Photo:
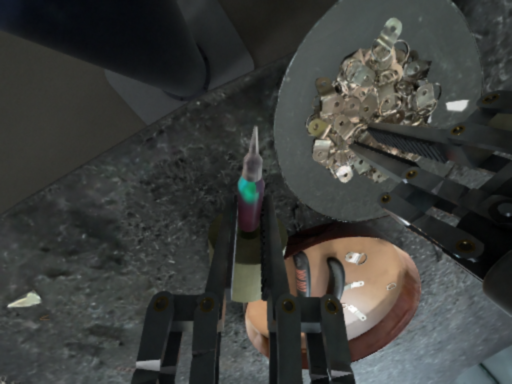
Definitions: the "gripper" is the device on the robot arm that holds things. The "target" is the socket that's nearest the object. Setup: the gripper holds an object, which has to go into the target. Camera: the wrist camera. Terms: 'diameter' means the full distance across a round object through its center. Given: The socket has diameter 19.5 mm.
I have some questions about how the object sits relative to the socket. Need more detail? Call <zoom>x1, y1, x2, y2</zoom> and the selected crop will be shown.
<zoom>170, 120, 310, 260</zoom>
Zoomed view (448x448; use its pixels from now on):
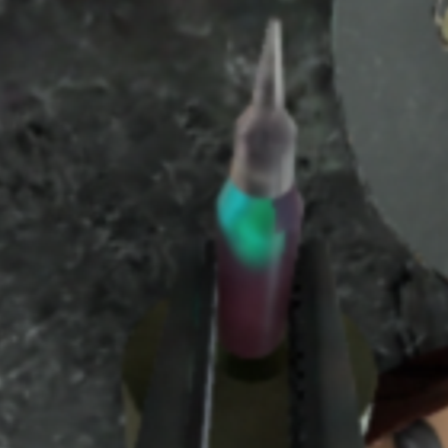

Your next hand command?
Tilt the object's tail end 13 degrees away from the viewer, pivoting on its leading end. Move the object 2.0 mm away from the viewer. Then guide it straight in.

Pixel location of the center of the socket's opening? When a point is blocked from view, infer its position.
(250, 354)

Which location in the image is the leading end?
(250, 331)

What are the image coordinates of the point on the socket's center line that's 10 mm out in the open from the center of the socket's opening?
(253, 326)

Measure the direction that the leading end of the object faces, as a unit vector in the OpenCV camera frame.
[-0.07, 0.70, 0.71]

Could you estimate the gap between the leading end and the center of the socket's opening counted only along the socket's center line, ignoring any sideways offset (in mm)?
10.0 mm

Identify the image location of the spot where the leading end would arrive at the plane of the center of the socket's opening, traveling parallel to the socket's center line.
(247, 360)

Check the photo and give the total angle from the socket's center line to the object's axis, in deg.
13 degrees
